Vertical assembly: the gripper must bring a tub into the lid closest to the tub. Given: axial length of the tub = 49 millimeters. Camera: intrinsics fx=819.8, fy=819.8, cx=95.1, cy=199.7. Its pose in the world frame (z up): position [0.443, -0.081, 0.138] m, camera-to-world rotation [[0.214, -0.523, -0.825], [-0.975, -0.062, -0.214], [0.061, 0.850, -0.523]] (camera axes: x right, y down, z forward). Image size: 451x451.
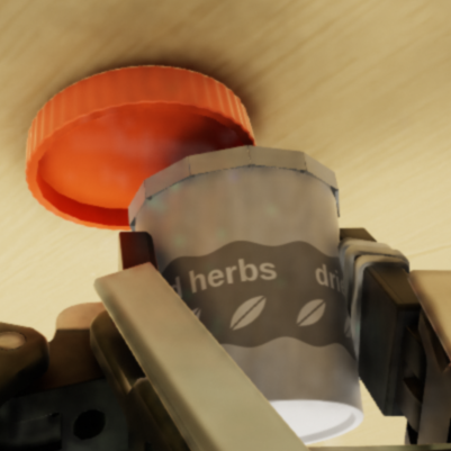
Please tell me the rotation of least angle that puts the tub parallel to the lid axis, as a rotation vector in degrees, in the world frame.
[1, 2, 0]

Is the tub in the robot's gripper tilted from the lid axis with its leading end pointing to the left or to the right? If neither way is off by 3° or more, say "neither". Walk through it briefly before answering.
Leading end at [231, 203]
30 mm back along its center line: [251, 332]
If it were straight, that would be at [254, 330]
The difference has a component of 3.2 px to the left
At about 5.05 px/mm, that's 3.2 / 5.05 = 0.6 mm
Its tail end leans asin(0.6 / 30) = 1° that way, so its leading end points to the right
=> neither

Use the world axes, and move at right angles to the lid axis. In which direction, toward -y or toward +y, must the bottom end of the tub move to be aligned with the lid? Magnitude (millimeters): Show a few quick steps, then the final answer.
Move to the right ≈ -18.7 mm, along [0.38, -0.93, 0.00]
Move further from the camera ≈ -4.4 mm, along [-0.93, -0.38, 0.00]
y: -18.7 × -0.93 + -4.4 × -0.38 = 19.1 mm
=> 19.1 mm +y

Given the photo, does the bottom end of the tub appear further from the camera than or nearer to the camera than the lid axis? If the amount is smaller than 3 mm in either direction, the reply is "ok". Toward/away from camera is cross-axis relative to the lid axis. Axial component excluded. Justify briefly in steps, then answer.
Leading end at [231, 203], lid at [141, 173]
Gap along the axis ≈ 8.3 mm
Pushed straight in, it lands at [226, 172]
Its miss has a component of 10.5 px further from the camera
Scale that way ≈ 2.42 px/mm
Offset = 10.5 / 2.42 = 4.3 mm
=> Further

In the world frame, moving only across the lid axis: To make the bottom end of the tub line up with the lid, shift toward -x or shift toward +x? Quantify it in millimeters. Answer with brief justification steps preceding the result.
Move to the right ≈ -18.7 mm, along [0.38, -0.93, 0.00]
Move further from the camera ≈ -4.4 mm, along [-0.93, -0.38, 0.00]
x: -18.7 × 0.38 + -4.4 × -0.93 = -3.0 mm
=> 3.0 mm -x

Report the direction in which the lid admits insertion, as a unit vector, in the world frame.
[0.00, 0.00, -1.00]

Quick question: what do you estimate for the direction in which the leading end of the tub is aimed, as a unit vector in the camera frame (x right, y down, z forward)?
[-0.04, -0.86, 0.50]

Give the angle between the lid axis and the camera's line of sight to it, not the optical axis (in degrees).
57
